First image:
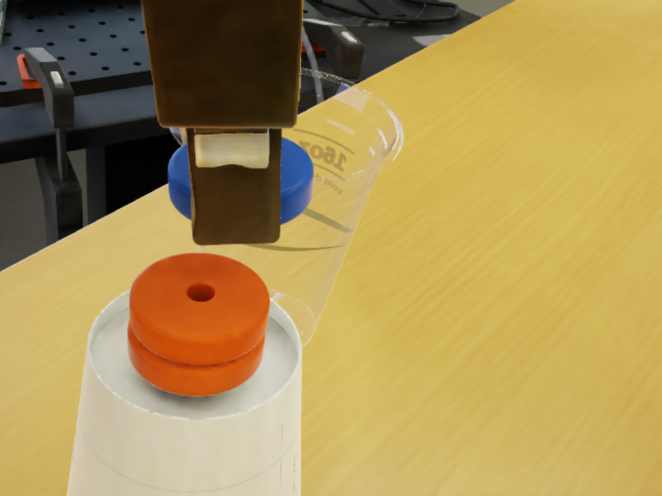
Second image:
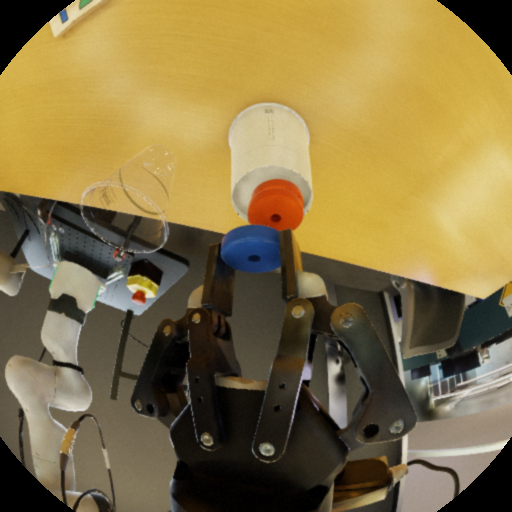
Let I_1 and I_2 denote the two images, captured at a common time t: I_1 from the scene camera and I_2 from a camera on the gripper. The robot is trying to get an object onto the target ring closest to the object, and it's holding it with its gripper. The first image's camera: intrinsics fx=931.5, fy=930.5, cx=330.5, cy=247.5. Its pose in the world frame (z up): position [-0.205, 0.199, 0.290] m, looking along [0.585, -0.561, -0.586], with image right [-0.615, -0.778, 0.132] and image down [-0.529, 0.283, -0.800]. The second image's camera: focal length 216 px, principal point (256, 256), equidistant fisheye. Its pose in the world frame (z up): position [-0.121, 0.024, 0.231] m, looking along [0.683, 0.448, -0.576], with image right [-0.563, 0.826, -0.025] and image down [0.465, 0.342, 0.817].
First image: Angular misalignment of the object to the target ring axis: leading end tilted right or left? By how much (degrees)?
right, 5°
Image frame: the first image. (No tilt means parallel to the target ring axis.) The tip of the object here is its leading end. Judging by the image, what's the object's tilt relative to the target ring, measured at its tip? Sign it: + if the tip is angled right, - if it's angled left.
5°
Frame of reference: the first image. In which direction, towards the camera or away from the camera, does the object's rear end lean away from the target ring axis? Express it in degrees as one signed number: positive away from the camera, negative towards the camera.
1
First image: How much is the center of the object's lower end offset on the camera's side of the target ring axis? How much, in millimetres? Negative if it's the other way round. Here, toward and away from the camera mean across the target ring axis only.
-10.7
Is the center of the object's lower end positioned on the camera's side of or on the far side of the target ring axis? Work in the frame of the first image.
far side
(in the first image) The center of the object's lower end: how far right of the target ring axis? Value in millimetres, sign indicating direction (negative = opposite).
8.7
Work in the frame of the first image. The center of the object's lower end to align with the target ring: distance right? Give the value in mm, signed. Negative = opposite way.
-8.7
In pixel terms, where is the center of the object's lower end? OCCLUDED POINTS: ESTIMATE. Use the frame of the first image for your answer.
(241, 194)
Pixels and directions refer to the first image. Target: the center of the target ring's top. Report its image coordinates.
(200, 291)
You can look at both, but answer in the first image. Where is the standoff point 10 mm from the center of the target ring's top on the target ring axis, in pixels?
(202, 262)
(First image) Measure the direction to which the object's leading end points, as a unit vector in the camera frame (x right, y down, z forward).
[-0.05, 0.82, 0.58]
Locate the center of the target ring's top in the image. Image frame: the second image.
(275, 218)
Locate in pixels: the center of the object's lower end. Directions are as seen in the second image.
(254, 243)
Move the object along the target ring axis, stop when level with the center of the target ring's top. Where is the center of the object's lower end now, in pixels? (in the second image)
(255, 213)
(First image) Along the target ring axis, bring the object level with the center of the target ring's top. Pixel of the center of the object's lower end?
(234, 269)
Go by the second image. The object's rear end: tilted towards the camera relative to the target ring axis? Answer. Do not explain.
no
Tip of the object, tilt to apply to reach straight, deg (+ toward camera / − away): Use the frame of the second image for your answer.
-5°
